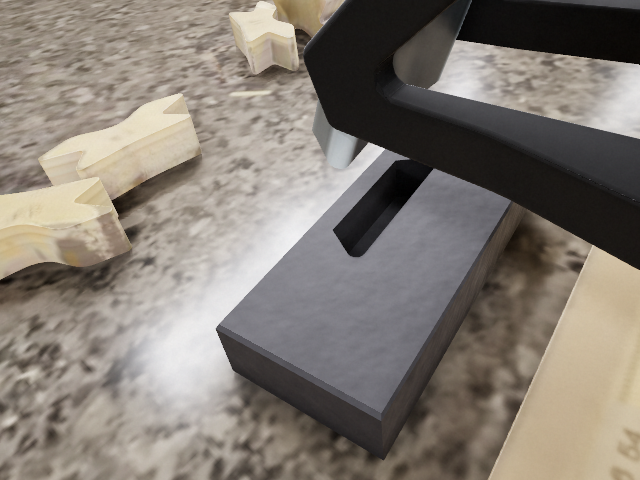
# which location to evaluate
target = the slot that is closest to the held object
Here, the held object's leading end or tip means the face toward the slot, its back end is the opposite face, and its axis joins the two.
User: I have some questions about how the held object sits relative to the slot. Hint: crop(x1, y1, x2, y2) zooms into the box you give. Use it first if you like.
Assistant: crop(180, 40, 520, 380)
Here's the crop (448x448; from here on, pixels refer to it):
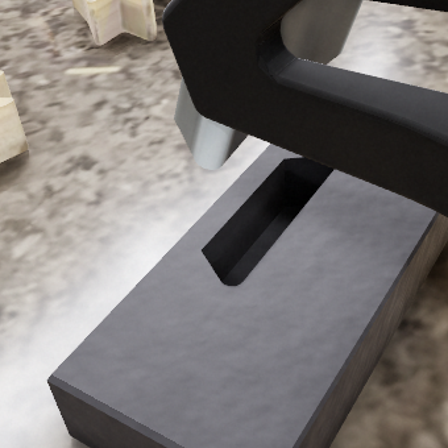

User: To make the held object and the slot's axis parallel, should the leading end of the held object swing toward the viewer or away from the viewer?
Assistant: toward

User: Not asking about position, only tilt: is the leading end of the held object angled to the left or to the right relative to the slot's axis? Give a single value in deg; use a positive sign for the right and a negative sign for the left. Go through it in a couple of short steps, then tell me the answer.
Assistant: Leading end at (259, 87)
10 mm back along its center line: (275, 35)
If it were straight, that would be at (257, 30)
The difference has a component of 18.3 px to the right
At about 6.4 px/mm, that's 18.3 / 6.4 = 2.9 mm
Its back end leans asin(2.9 / 10) = 17° that way, so its leading end points to the left
So: -17

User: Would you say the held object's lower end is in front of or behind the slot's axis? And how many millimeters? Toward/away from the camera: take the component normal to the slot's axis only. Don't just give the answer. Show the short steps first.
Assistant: Leading end at (259, 87), slot at (269, 209)
Gap along the axis ≈ 33.5 mm
Pushed straight in, it lands at (265, 236)
Its miss has a component of 27.2 px toward the viewer
Scale that way ≈ 3.11 px/mm
Offset = 27.2 / 3.11 = 8.7 mm
So: 8.7 mm in front

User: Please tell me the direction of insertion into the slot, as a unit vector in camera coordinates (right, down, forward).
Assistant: [0.11, 0.72, 0.68]

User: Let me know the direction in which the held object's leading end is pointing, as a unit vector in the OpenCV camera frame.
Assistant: [-0.17, 0.62, 0.77]
